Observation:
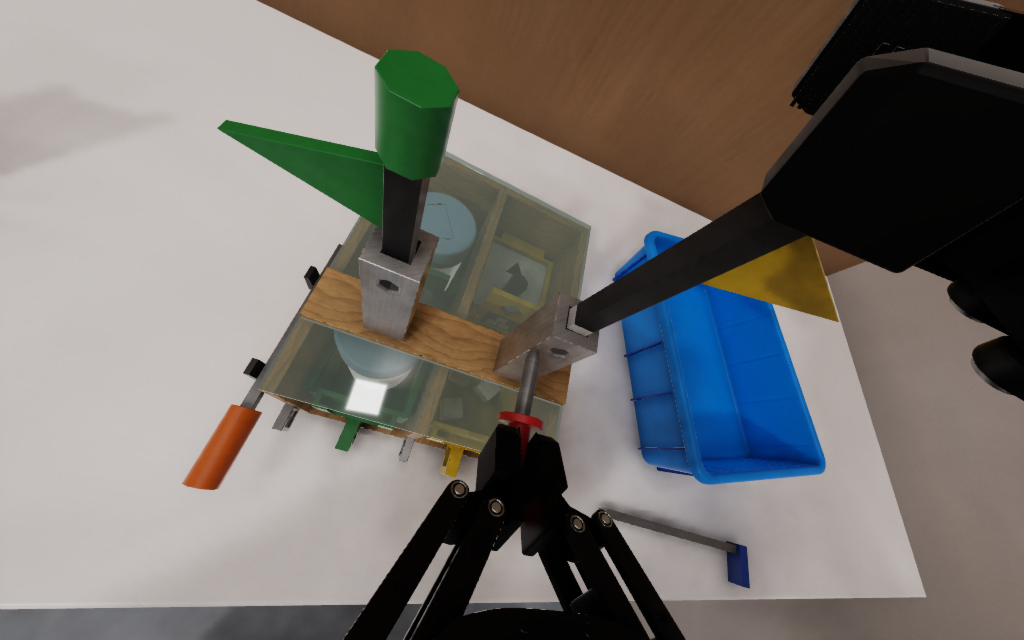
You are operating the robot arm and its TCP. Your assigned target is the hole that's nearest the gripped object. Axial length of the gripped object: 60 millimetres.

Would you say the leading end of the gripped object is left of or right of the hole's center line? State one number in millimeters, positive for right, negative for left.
-9.8
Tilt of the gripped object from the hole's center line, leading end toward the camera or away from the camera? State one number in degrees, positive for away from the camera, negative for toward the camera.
-3
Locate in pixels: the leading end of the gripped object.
(534, 349)
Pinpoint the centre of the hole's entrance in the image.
(559, 352)
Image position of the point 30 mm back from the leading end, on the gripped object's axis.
(519, 425)
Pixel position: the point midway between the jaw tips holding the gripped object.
(517, 430)
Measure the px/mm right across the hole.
2.5
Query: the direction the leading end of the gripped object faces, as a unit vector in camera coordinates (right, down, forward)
[0.21, -0.89, 0.40]
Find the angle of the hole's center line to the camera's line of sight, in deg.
68°
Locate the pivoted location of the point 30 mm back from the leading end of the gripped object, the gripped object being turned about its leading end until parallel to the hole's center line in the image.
(519, 424)
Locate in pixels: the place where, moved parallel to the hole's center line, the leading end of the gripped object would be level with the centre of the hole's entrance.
(535, 346)
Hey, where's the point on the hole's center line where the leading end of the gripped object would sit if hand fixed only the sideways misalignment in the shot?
(558, 356)
